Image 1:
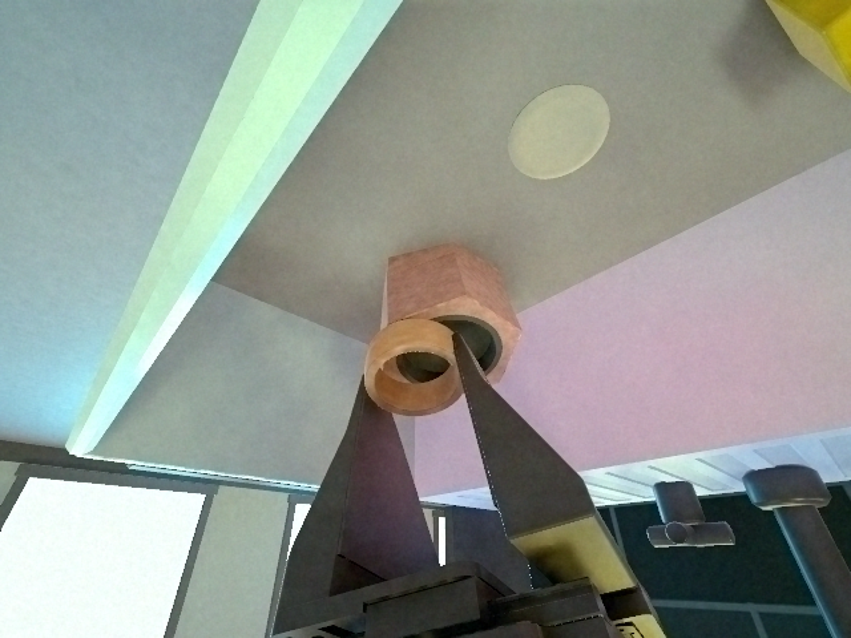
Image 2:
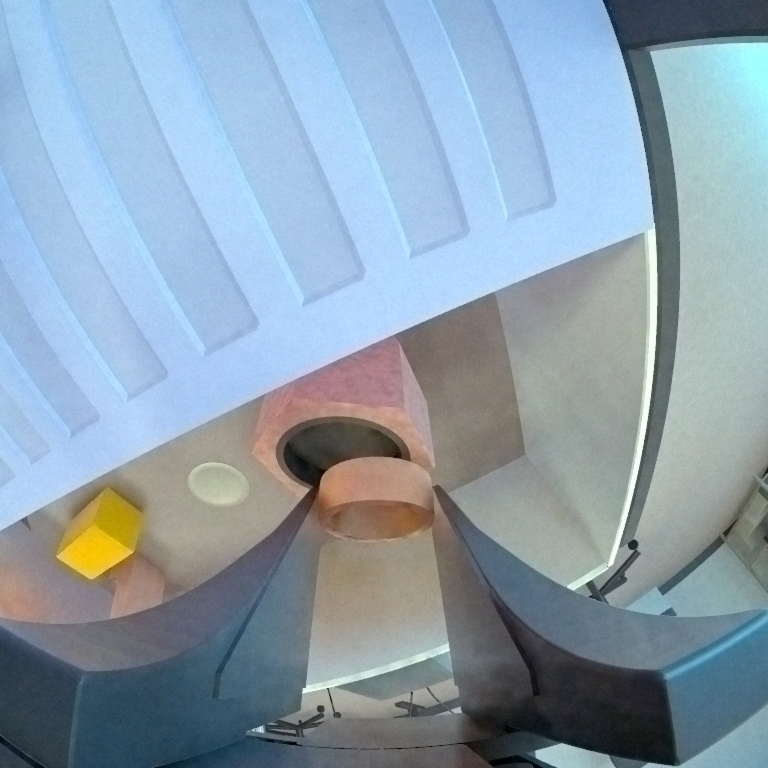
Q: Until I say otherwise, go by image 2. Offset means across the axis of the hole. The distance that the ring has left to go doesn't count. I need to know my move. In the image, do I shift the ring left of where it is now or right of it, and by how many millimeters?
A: Left of it, 12.1 mm
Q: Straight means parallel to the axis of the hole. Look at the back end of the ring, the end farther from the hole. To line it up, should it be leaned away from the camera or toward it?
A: Toward it
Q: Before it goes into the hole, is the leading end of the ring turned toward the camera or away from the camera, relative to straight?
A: toward
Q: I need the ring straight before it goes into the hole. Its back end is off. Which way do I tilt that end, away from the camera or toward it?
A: Toward the camera.
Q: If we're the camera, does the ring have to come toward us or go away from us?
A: toward us
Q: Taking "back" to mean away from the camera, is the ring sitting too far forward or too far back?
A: too far back
